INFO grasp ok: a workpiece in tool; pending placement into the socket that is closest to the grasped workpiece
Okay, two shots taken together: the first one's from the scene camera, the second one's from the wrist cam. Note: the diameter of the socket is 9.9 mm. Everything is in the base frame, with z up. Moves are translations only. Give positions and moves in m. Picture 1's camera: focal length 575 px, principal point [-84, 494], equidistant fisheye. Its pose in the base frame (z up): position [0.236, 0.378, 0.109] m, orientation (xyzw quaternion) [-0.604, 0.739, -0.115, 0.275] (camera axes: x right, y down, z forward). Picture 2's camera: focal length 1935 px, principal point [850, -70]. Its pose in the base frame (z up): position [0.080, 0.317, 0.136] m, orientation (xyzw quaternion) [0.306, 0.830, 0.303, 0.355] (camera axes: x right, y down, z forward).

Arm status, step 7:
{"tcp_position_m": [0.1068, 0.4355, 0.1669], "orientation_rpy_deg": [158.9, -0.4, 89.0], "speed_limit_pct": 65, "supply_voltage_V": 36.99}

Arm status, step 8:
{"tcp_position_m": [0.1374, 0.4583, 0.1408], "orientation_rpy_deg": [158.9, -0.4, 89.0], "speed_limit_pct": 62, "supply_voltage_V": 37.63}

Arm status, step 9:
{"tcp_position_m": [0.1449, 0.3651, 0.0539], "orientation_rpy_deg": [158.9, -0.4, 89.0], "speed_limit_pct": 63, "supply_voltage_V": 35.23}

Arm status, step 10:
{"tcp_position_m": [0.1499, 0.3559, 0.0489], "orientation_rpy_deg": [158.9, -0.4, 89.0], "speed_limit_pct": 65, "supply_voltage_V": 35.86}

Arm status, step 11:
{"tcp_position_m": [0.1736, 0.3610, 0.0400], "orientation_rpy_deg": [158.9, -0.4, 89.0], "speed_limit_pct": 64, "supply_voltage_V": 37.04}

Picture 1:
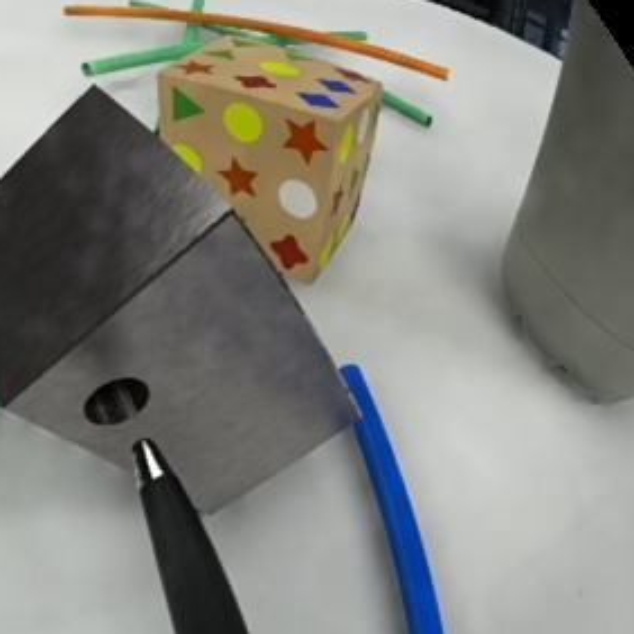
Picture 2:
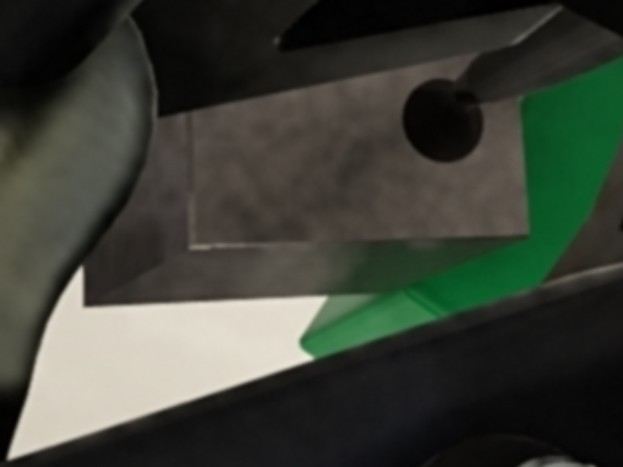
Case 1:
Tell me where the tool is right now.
[0.1736, 0.3610, 0.0400]
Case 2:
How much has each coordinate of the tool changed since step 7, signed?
[0.0668, -0.0745, -0.1269]
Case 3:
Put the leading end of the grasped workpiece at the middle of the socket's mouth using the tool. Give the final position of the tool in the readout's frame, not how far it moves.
[0.1804, 0.3623, 0.0413]
